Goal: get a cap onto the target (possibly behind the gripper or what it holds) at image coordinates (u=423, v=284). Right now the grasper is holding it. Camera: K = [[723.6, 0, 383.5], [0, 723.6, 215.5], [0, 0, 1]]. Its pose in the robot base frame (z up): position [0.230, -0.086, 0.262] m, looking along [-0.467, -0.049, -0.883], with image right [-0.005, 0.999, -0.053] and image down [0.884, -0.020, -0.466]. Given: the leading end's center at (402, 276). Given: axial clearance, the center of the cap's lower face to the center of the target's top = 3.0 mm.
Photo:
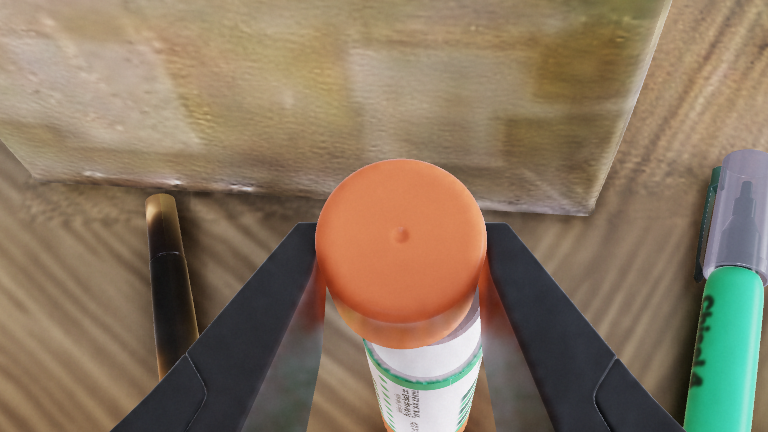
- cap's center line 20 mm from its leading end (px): (400, 241)
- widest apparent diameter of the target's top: 129 px
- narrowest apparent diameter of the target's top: 119 px
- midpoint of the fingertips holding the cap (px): (400, 246)
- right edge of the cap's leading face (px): (476, 273)
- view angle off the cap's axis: 15 degrees
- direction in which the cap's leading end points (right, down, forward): [0.04, 0.34, 0.94]
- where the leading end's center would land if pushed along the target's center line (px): (403, 282)
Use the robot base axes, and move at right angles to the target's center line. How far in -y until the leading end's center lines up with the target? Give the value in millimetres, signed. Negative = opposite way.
-3.6
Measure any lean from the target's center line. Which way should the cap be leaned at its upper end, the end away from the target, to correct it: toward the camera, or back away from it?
Back away from it
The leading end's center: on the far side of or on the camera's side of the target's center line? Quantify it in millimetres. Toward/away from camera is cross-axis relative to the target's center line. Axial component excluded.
far side, 0.5 mm
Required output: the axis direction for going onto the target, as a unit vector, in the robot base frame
[0.00, 0.00, -1.00]
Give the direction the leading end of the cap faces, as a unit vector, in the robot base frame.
[-0.14, -0.01, -0.99]
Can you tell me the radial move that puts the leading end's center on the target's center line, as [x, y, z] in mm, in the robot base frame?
[0.4, 3.6, 0.0]
